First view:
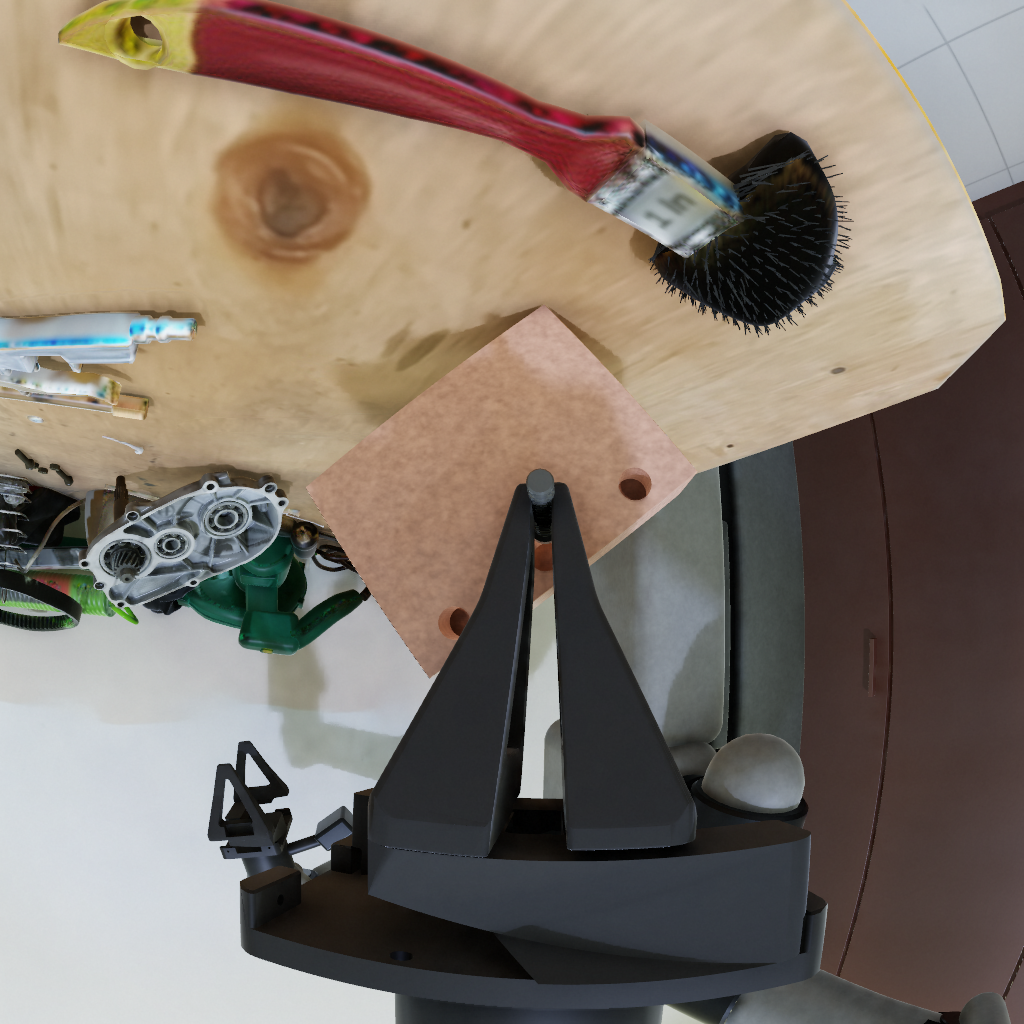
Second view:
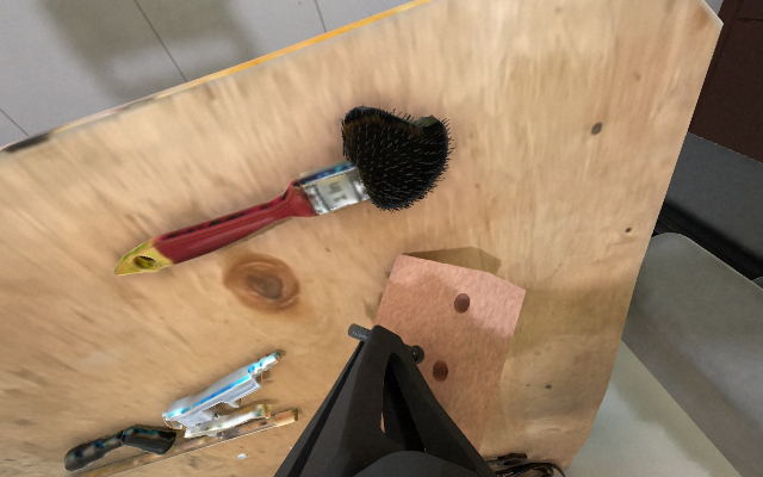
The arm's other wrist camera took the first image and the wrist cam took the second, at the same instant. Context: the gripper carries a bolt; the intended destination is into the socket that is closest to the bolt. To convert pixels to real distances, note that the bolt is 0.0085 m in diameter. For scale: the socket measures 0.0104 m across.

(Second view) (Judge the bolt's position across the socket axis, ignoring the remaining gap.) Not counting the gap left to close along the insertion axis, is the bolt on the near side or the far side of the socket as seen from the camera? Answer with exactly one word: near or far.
far
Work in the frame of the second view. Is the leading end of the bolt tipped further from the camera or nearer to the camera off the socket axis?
Nearer
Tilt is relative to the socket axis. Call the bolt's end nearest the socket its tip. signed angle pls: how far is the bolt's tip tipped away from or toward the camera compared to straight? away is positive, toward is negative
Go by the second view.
-2°
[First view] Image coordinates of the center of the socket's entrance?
[545, 554]
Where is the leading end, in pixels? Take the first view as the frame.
[545, 530]
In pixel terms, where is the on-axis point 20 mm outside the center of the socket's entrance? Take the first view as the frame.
[540, 546]
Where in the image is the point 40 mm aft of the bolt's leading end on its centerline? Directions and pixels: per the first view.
[540, 482]
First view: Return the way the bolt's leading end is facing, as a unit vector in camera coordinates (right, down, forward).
[0.09, 0.28, 0.96]
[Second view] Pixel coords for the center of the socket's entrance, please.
[440, 371]
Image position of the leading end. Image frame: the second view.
[420, 356]
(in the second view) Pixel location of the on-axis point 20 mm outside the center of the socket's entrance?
[410, 365]
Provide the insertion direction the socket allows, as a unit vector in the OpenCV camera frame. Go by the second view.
[0.79, 0.35, 0.51]
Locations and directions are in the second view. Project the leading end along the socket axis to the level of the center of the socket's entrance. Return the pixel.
[437, 360]
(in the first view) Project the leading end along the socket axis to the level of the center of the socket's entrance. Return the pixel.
[548, 536]
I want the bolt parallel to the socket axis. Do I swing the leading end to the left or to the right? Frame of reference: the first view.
Right
